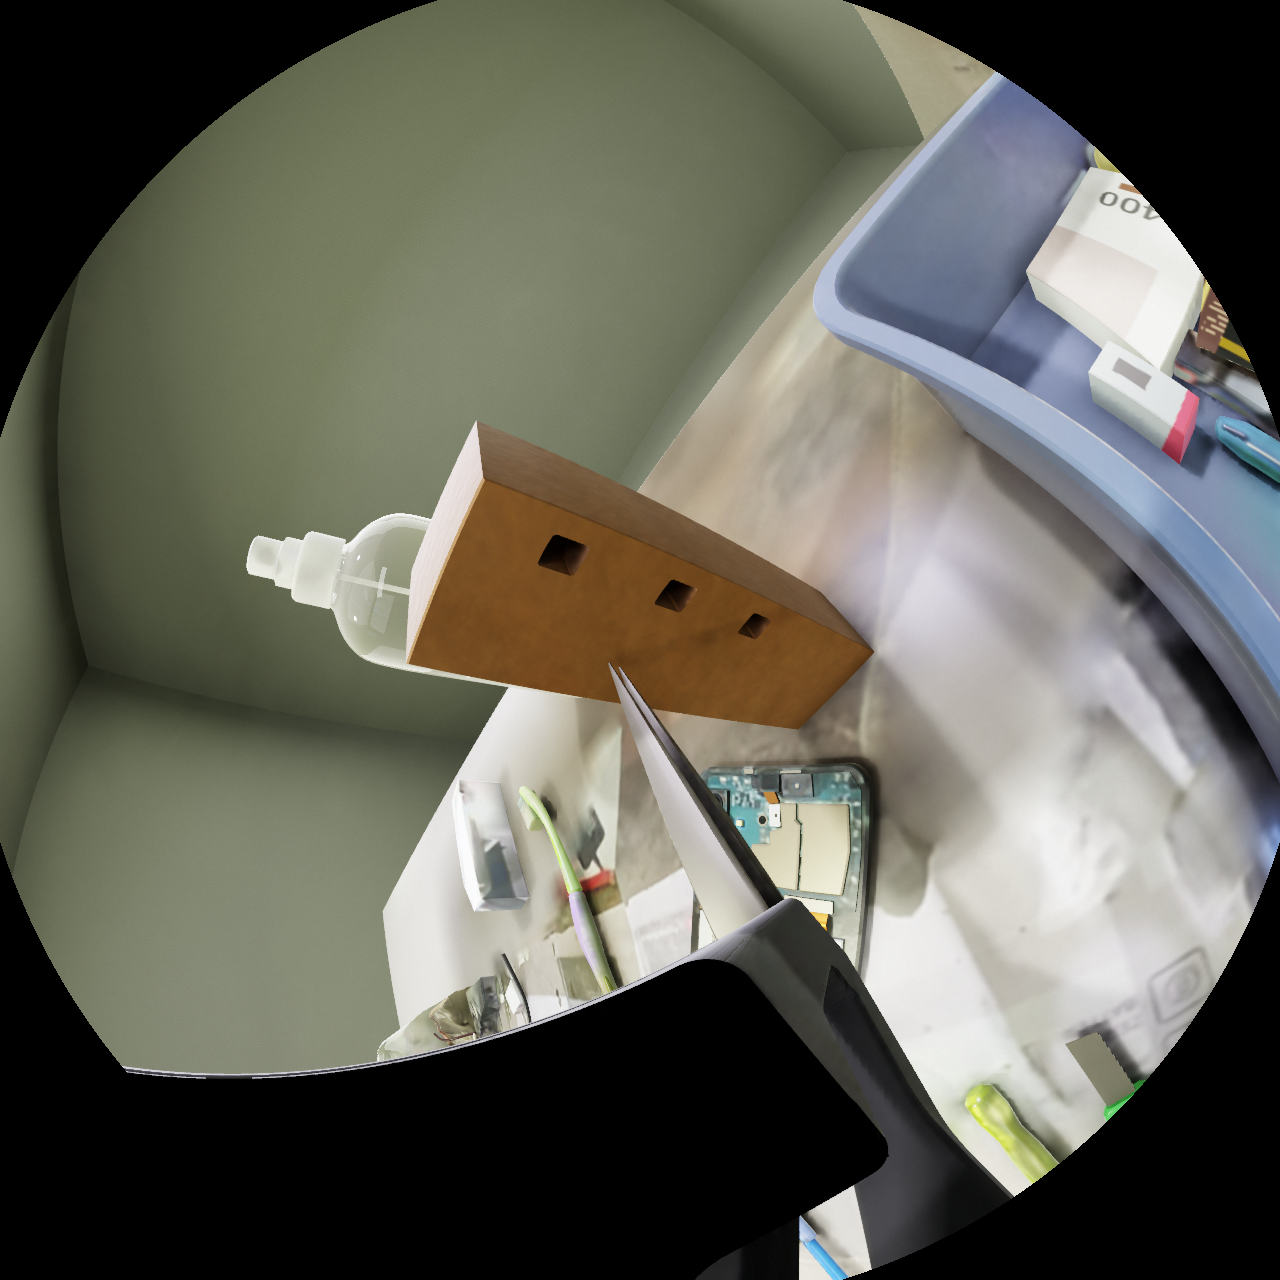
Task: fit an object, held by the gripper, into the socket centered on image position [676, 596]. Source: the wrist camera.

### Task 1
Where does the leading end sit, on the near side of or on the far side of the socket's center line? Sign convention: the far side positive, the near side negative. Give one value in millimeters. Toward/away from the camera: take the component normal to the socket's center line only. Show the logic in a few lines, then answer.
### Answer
Leading end at (614, 665), socket at (676, 596)
Gap along the axis ≈ 0.2 mm
Pushed straight in, it lands at (614, 664)
Its miss has a component of 32.1 px to the far side
Scale that way ≈ 3.45 px/mm
Offset = 32.1 / 3.45 = 9.3 mm
Final answer: 9.3
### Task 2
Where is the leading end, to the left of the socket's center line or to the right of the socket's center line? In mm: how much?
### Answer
Left, 17.0 mm
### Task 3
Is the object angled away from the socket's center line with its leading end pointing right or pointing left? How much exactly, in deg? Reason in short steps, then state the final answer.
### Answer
Leading end at (614, 665)
50 mm back along its center line: (733, 888)
If it were straight, that would be at (716, 898)
The difference has a component of 19.7 px right
At about 6.73 px/mm, that's 19.7 / 6.73 = 2.9 mm
Its tail end leans asin(2.9 / 50) = 3° that way, so its leading end points left
Final answer: Left, 3 deg
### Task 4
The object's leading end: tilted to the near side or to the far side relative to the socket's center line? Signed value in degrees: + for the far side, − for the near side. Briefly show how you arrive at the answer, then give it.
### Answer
If it were straight, the object would be seen about 50° from end-on
It's seen about 48° from end-on
Its tail end leans 50 - 48 = 2° to the near side, so its leading end points to the far side
Final answer: 2
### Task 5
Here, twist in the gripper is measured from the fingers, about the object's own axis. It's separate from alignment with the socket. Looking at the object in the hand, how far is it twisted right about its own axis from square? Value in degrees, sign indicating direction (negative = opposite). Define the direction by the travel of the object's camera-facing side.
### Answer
-7
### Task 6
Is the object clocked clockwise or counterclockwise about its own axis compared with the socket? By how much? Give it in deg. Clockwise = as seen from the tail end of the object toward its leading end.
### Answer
Clockwise, 10 deg
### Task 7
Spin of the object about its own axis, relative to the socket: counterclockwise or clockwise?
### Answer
Clockwise
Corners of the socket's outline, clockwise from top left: (671, 578), (698, 589), (680, 613), (652, 603)
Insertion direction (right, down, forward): [-0.33, -0.66, 0.67]
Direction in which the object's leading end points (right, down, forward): [-0.38, -0.63, 0.68]
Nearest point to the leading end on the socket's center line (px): (676, 597)
